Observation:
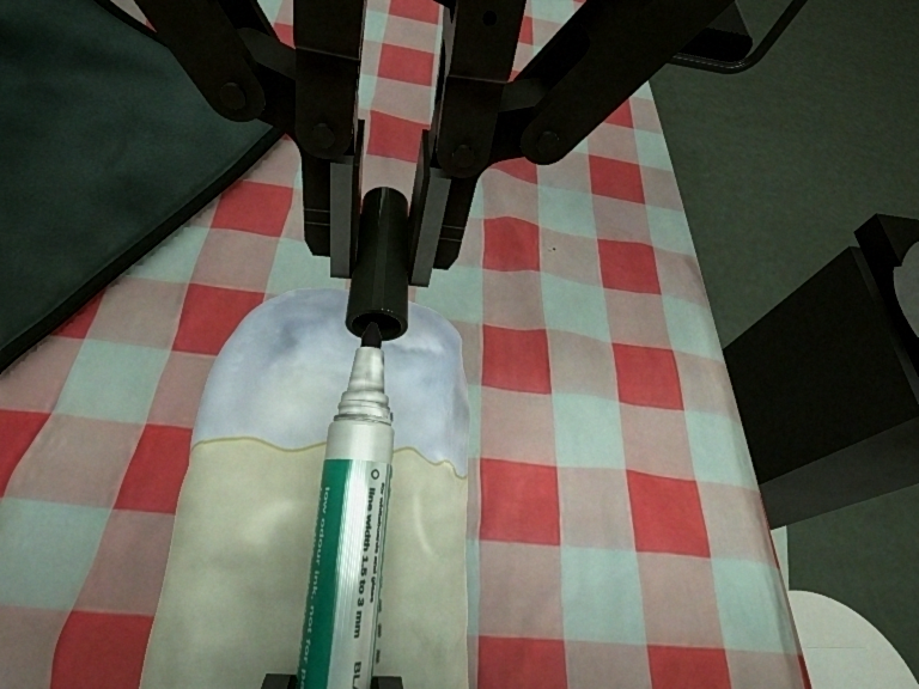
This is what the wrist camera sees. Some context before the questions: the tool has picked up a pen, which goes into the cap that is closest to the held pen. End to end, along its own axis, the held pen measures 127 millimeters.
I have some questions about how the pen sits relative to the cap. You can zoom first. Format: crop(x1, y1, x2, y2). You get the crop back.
crop(280, 260, 450, 430)
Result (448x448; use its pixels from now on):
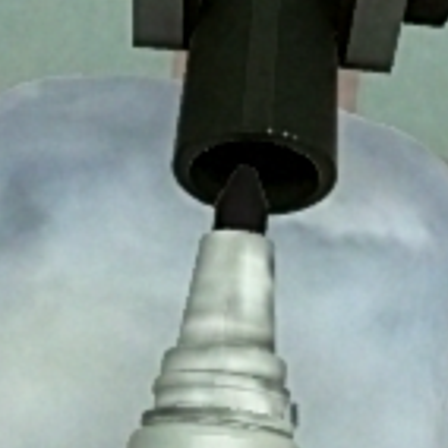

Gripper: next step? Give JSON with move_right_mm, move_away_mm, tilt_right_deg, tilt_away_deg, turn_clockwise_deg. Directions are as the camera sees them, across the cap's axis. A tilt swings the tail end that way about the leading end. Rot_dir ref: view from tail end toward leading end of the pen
{"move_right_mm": 0.9, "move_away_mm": 3.5, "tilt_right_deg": 2, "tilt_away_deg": -11, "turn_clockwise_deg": 0}

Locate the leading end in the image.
(246, 167)

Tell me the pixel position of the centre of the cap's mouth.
(254, 176)

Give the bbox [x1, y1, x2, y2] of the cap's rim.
[190, 141, 319, 208]

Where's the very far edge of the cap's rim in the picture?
(252, 208)

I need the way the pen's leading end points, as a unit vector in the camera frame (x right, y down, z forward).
[0.05, -0.95, 0.32]

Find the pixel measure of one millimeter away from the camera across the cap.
5.2

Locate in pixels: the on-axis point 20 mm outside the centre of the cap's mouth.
(241, 360)

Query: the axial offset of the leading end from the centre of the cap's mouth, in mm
1 mm

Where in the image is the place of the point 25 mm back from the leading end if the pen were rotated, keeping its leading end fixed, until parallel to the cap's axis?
(228, 407)

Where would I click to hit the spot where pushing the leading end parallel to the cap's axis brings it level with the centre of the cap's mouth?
(247, 157)
